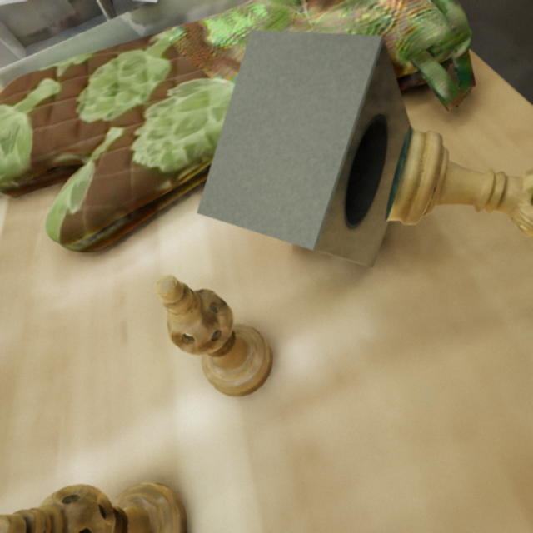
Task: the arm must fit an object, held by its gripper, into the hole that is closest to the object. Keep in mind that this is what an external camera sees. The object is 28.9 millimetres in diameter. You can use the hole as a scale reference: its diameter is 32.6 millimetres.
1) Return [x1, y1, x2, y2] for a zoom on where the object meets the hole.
[273, 30, 533, 290]
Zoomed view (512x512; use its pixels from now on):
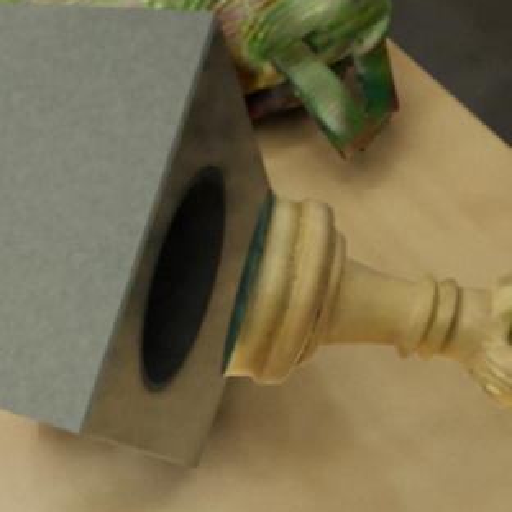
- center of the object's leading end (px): (244, 286)
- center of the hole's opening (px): (185, 284)
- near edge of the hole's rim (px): (152, 278)
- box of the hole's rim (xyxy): [143, 175, 223, 384]
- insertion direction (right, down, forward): [-0.84, -0.30, 0.44]
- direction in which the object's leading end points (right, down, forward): [-0.95, -0.23, 0.19]
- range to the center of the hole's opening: 13.0 cm
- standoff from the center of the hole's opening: 8.7 mm
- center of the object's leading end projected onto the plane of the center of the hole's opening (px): (189, 275)
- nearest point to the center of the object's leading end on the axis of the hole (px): (239, 295)
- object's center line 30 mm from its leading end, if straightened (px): (460, 329)

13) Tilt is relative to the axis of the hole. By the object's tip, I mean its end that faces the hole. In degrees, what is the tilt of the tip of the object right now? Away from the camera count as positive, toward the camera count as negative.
-16°

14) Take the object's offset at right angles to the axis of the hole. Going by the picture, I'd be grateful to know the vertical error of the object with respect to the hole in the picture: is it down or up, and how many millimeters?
Up, 1.5 mm

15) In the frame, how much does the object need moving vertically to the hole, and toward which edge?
1.5 mm, toward the bottom edge

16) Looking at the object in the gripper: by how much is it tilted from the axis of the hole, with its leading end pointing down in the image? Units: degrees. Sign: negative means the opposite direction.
1

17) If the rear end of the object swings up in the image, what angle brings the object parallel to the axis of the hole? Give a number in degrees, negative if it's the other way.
-1
